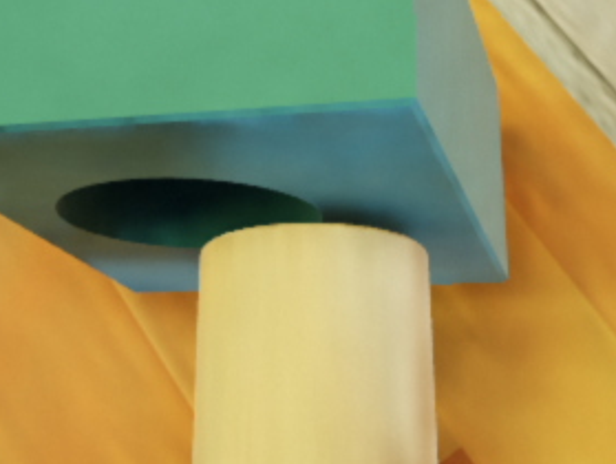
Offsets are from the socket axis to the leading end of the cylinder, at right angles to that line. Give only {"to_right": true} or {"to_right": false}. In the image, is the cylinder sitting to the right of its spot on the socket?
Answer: {"to_right": true}

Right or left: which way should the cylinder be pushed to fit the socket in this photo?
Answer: It should be pushed to the left.

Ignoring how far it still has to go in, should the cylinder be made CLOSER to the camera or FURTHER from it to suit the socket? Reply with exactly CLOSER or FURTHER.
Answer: CLOSER

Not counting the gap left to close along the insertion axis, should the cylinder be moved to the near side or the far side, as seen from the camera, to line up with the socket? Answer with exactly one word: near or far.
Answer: near

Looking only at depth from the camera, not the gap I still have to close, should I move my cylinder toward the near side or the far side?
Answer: Toward the near side.
